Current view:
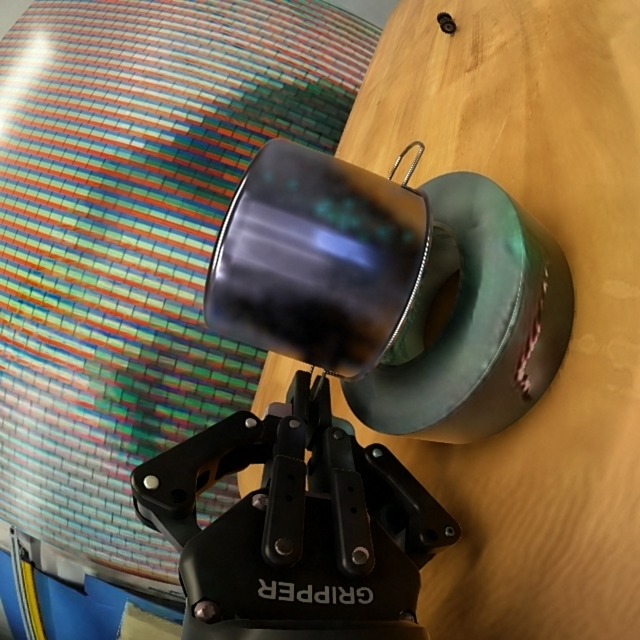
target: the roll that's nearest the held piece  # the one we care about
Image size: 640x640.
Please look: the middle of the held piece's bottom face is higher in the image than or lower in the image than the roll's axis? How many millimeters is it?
Lower, 1 mm

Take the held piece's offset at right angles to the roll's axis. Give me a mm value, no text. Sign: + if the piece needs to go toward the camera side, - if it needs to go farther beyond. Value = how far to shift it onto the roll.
-6

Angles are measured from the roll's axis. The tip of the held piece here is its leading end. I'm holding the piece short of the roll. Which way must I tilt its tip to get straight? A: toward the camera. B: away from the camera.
B

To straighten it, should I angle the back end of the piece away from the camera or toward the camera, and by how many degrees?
Toward the camera, 12 degrees

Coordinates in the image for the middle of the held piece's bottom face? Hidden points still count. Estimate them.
[379, 283]

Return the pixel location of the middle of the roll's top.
[405, 292]

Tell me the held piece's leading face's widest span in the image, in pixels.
205 px

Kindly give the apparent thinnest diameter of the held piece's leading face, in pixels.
61 px

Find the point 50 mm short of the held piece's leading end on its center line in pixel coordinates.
[277, 245]

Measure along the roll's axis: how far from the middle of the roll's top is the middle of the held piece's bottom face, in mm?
19 mm

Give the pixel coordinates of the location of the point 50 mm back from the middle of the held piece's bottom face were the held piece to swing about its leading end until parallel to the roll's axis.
[280, 242]

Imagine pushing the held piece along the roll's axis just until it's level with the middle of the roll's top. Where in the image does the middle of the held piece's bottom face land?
[410, 297]
